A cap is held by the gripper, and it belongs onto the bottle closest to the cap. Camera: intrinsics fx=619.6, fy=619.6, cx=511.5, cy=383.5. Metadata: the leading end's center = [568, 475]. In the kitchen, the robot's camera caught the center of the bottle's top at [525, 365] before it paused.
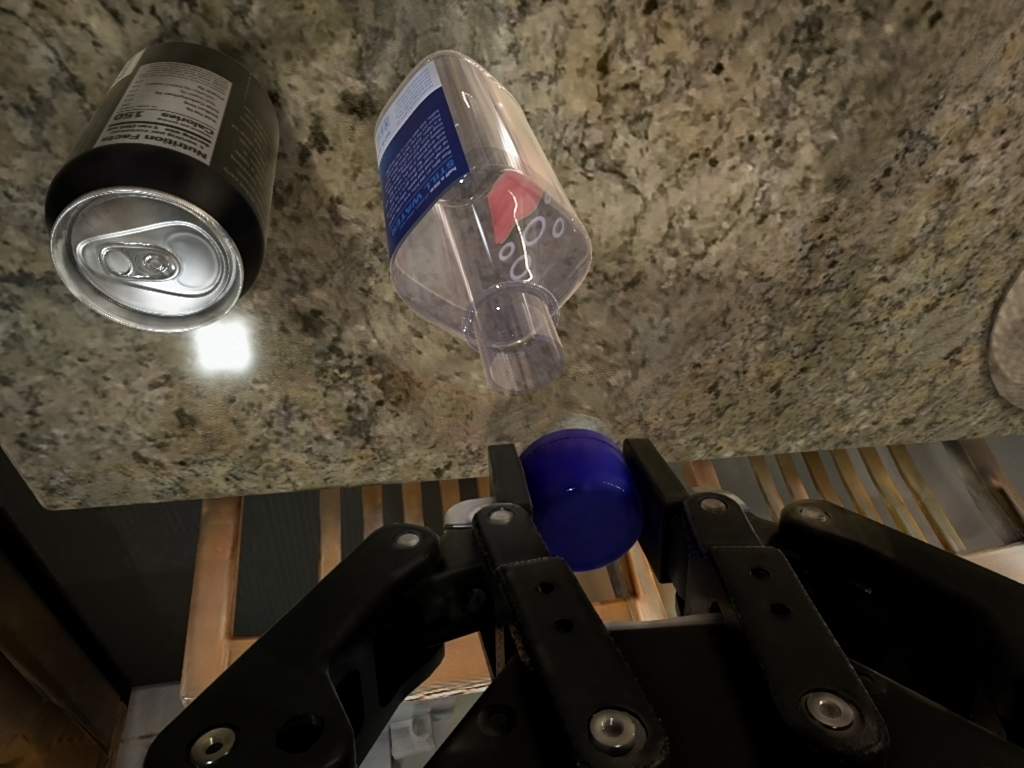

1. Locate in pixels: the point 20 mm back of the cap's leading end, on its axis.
[583, 526]
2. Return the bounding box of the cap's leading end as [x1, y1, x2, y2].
[511, 428, 625, 518]
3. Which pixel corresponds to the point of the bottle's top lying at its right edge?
[565, 352]
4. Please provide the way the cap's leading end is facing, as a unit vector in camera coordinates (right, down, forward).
[-0.10, -0.50, 0.86]
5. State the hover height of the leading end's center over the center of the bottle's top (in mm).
37.8 mm
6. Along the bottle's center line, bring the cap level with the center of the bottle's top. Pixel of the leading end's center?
[537, 378]
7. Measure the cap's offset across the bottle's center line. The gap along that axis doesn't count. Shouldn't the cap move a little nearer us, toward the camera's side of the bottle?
Yes
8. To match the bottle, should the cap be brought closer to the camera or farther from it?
Closer
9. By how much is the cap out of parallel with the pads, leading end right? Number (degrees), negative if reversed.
-0.1
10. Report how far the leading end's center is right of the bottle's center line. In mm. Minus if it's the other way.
2.3
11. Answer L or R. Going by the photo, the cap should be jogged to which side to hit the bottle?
L
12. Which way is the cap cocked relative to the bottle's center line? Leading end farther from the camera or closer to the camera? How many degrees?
farther, 16.4°
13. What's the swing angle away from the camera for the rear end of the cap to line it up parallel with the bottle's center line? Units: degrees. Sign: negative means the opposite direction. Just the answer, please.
16.4
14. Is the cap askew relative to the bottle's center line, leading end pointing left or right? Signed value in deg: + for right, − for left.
1.7
